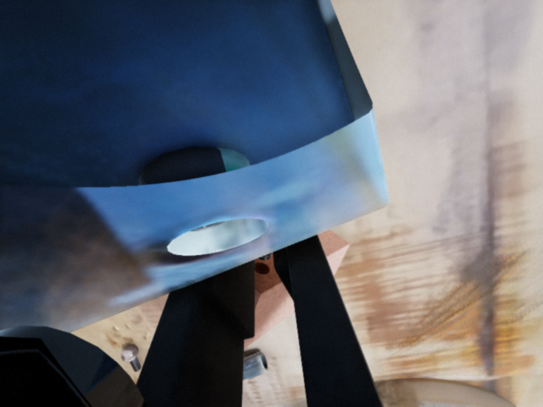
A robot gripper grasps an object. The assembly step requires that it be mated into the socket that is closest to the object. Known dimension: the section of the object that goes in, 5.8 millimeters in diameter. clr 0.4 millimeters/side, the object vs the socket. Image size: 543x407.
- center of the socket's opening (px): [261, 268]
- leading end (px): [263, 256]
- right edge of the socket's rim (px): [269, 271]
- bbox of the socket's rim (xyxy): [253, 262, 269, 274]
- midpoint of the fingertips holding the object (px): [260, 200]
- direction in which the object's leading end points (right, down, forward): [-0.08, 0.87, 0.49]
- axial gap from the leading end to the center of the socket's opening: 2.3 mm
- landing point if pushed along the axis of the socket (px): [262, 261]
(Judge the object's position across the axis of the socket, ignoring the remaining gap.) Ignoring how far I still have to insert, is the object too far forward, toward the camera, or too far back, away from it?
It's too far back.
